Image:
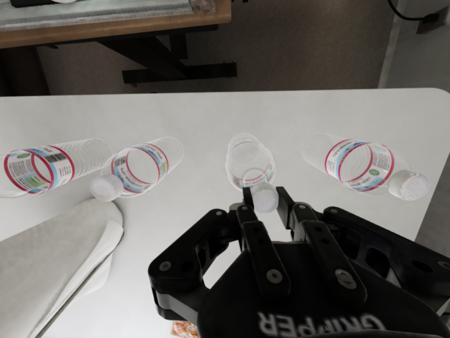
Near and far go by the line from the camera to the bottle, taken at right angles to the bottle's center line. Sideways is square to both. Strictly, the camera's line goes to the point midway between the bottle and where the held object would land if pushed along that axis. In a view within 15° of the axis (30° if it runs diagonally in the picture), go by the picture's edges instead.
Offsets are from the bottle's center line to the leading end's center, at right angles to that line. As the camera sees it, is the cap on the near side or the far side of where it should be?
the far side

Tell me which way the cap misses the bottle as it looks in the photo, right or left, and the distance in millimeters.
Right, 2.3 millimeters
